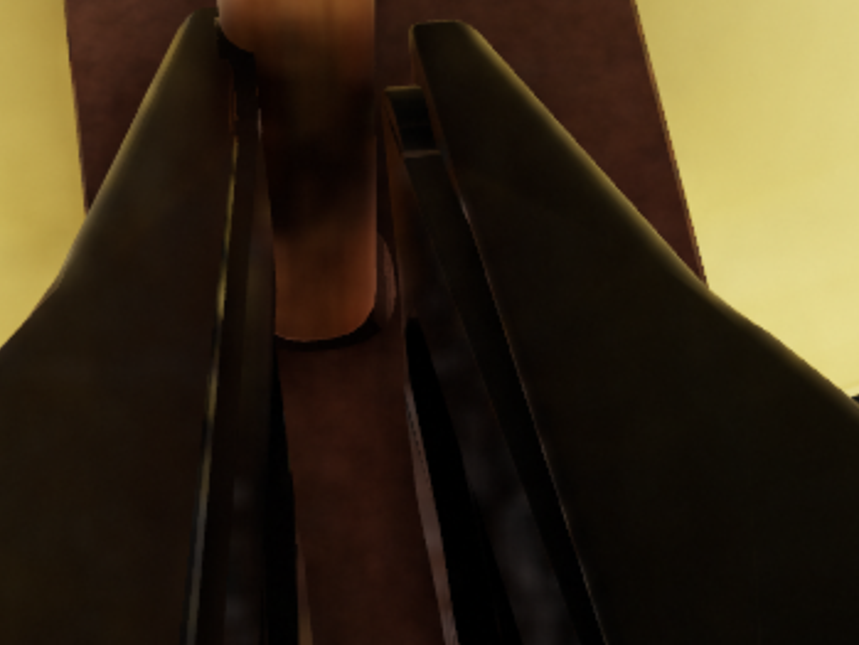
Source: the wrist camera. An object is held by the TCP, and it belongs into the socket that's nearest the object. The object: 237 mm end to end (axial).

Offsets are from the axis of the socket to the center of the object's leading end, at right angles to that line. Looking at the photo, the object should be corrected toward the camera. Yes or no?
No
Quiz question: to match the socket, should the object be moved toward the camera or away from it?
Away from it
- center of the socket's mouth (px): (317,282)
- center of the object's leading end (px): (313,293)
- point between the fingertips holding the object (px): (305,122)
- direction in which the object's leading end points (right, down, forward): [0.05, 0.54, 0.84]
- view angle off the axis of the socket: 29.0 degrees
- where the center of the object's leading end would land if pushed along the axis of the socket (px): (315,319)
